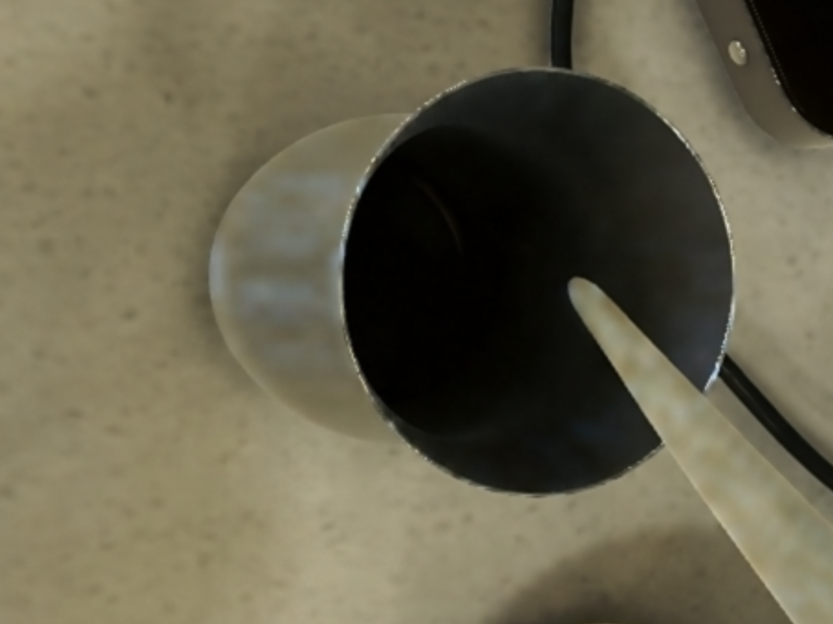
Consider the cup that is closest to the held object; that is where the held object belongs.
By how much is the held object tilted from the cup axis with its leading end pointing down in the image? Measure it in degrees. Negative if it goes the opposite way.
-7.7

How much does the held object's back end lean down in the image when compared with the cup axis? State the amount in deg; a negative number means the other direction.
+7.7

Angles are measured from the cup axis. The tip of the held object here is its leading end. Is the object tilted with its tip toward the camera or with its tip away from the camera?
It's tilted 16.7° with its tip away from the camera.

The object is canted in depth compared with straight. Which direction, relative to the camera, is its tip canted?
Away from the camera

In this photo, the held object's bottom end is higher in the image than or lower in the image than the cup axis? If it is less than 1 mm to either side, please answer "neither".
neither
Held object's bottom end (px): [575, 284]
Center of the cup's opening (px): [550, 284]
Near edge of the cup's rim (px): [342, 279]
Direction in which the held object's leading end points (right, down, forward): [-0.13, -0.19, 0.97]
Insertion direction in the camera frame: [-0.42, -0.06, 0.91]
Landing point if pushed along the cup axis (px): [549, 283]
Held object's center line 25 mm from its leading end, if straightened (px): [636, 285]
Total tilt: 18.3°
